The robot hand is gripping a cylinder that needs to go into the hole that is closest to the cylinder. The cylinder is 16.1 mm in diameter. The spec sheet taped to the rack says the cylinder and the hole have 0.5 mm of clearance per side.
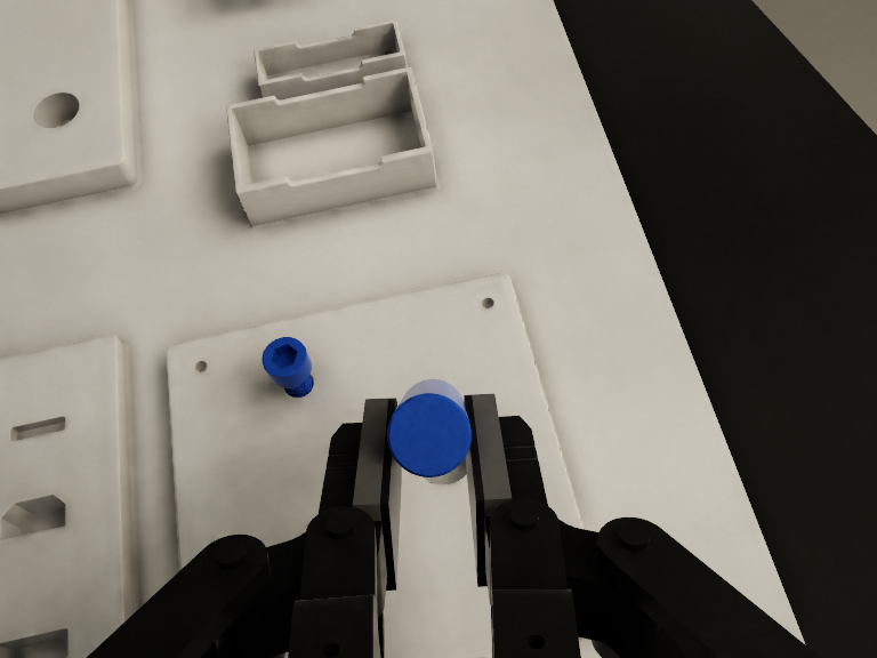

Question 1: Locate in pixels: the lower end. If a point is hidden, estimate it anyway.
(432, 411)
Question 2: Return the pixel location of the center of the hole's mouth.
(443, 455)
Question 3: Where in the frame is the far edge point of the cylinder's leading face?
(425, 379)
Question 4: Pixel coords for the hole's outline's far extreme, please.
(437, 427)
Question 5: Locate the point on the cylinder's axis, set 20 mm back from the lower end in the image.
(431, 419)
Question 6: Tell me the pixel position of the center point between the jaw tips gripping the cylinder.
(432, 449)
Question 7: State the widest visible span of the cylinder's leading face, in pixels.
65
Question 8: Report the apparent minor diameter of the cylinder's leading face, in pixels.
65
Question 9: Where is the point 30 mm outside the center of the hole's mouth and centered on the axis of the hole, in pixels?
(434, 414)
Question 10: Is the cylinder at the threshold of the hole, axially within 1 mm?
No
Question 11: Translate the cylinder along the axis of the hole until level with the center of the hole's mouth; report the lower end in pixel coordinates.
(443, 460)
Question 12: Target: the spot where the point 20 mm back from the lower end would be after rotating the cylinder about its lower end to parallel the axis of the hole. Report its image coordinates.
(425, 377)
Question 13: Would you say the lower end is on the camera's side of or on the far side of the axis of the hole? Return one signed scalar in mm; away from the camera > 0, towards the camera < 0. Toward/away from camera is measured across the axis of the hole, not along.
-1.6
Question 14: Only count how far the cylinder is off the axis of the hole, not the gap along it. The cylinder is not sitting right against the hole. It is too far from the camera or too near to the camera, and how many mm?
Too near to the camera, by 1.6 mm.
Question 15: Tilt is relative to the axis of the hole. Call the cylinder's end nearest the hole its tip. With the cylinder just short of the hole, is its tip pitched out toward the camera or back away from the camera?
Back away from the camera
